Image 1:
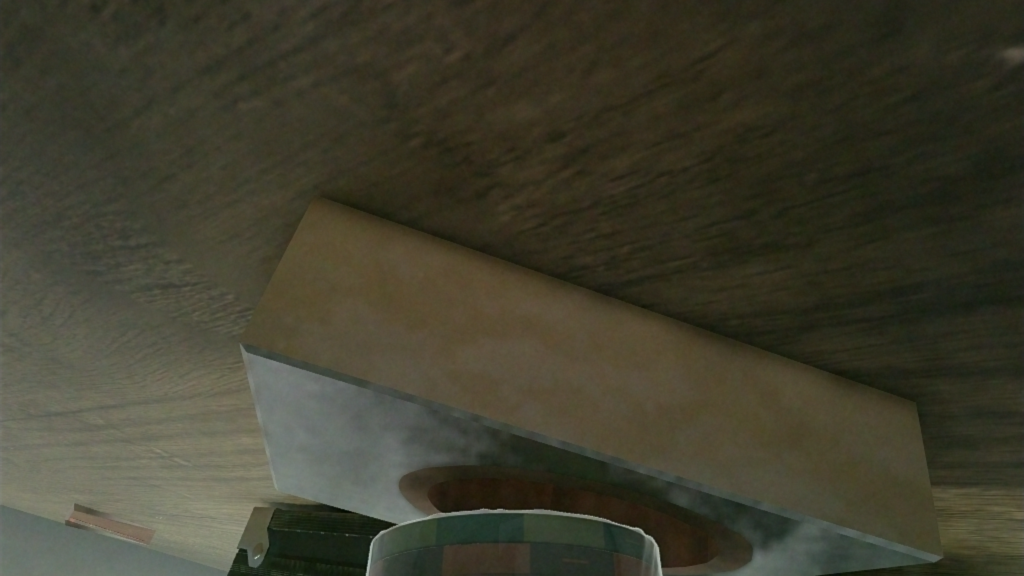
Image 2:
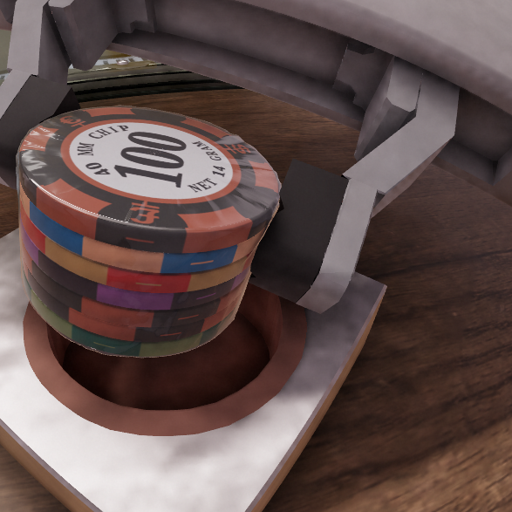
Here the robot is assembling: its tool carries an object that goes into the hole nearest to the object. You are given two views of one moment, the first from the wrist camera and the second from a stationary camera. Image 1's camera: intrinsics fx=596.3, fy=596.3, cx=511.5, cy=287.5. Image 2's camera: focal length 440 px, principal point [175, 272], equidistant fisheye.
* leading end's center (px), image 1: [514, 547]
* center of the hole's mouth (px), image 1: [567, 528]
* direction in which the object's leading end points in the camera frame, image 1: [0.01, -0.80, 0.59]
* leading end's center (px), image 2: [132, 273]
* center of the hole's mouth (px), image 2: [164, 308]
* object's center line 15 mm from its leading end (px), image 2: [143, 205]
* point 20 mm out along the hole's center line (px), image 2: [161, 216]
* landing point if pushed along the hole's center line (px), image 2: [134, 291]
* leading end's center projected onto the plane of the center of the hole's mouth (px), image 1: [520, 514]

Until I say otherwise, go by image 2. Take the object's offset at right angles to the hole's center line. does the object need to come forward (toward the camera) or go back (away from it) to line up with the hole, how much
forward, 5.4 mm

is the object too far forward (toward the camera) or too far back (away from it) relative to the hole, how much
too far back, 5.4 mm

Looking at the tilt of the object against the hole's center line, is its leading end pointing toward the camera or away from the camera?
away

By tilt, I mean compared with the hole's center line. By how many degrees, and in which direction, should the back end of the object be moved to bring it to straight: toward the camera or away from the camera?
2°, away from the camera

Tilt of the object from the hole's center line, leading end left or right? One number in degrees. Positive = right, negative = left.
-11

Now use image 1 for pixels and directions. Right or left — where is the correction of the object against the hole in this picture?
Right
